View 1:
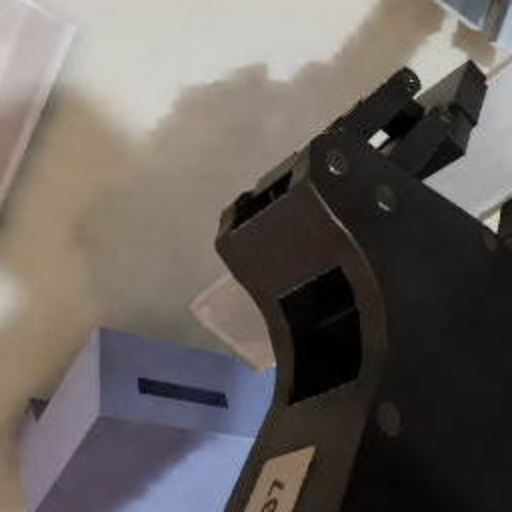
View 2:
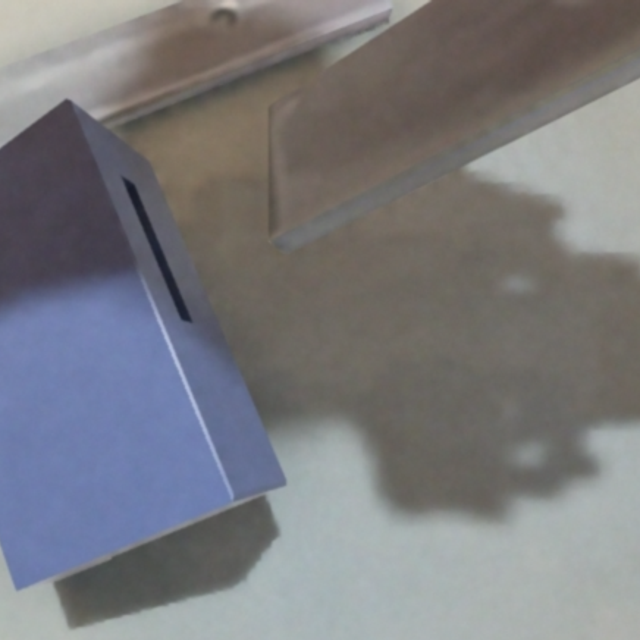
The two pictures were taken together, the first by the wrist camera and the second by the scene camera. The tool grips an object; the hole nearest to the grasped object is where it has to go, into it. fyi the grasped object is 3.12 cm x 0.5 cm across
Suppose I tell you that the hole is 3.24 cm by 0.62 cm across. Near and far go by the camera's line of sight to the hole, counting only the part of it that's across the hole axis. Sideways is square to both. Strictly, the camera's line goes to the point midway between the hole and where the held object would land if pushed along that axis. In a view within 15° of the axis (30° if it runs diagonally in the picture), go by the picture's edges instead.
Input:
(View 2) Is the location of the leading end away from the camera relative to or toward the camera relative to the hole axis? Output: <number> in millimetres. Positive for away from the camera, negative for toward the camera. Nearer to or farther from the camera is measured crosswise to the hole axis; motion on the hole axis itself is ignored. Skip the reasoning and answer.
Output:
-0.4

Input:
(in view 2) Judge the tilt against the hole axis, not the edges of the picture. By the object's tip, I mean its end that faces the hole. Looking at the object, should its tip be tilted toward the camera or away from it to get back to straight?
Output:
toward

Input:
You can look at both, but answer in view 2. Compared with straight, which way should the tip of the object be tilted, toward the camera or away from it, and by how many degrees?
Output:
Toward the camera, 17°

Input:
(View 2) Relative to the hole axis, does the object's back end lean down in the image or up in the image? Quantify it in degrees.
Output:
Down, 1°

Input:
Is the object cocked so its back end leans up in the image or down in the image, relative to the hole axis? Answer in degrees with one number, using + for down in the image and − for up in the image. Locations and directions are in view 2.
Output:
+1

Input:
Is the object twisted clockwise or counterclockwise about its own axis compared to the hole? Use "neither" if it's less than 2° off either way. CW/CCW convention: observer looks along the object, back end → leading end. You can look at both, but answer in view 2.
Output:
Clockwise
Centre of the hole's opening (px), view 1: (184,393)
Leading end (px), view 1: (224,339)
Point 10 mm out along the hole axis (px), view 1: (199,372)
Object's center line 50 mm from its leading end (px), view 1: (336,259)
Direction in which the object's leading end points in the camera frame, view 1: [-0.70, 0.58, 0.41]
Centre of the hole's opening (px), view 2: (156,249)
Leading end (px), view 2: (272,181)
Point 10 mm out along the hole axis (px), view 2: (199,223)
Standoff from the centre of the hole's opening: 25.6 mm
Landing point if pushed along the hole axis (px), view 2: (157,250)
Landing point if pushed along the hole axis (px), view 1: (185,394)
